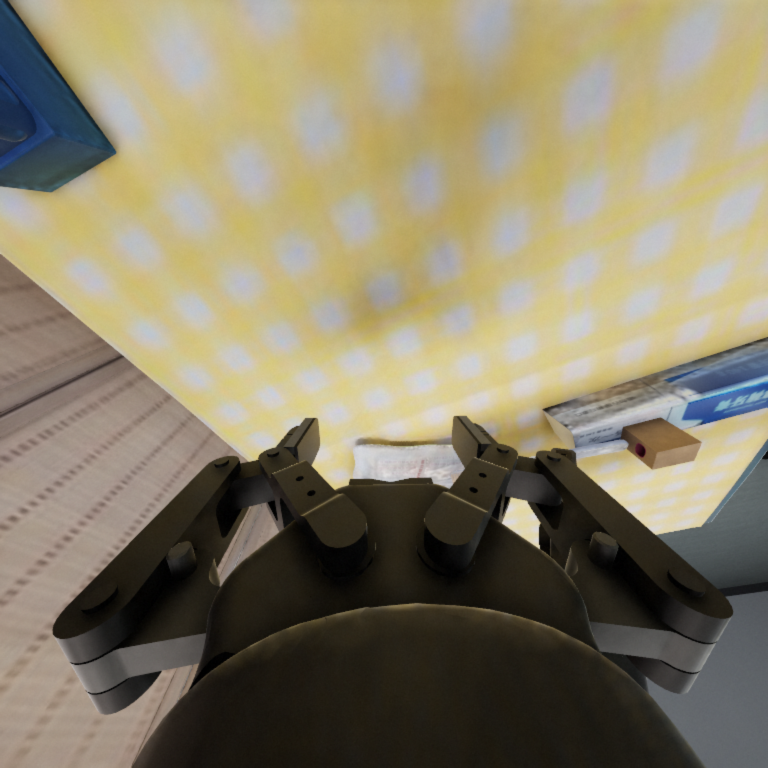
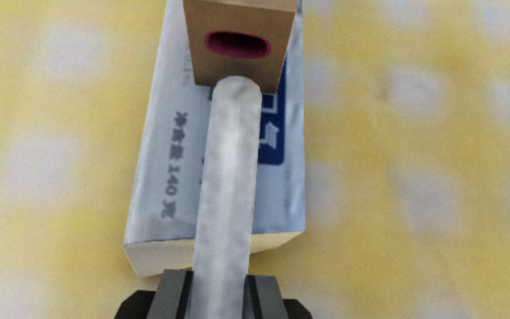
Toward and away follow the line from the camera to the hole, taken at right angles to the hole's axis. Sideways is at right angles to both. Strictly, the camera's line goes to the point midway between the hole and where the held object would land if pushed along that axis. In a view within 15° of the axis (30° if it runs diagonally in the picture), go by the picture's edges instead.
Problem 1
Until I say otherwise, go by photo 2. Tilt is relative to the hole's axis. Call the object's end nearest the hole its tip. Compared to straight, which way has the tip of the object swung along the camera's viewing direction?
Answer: Toward the camera

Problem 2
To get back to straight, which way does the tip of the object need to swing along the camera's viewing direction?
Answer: Away from the camera

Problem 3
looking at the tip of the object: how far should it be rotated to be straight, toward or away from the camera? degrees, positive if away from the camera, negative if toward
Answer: +5°

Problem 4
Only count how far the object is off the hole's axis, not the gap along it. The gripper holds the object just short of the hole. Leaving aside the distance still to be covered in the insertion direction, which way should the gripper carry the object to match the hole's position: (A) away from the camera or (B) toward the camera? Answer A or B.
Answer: B

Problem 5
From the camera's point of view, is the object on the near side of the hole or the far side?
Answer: The far side.

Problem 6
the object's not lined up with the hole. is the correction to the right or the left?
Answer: to the left
